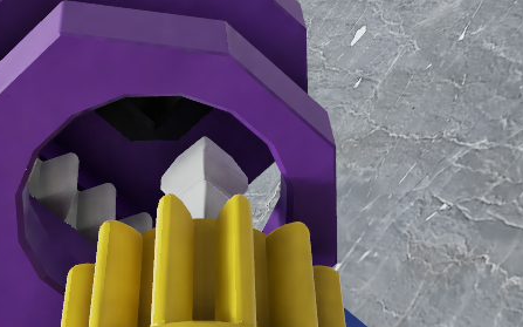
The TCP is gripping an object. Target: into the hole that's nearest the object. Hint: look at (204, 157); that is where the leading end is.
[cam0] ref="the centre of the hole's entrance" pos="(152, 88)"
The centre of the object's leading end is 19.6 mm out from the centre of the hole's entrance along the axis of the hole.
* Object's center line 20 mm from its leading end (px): (203, 280)
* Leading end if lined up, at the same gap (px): (155, 173)
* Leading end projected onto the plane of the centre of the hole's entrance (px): (197, 73)
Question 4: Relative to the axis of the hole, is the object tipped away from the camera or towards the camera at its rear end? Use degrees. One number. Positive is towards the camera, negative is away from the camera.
-5
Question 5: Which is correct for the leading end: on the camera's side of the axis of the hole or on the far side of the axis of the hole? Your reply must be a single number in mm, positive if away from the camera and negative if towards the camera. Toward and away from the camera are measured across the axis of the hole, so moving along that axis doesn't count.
-2
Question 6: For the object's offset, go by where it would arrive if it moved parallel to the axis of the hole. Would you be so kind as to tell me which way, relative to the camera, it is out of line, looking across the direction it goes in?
Toward the camera
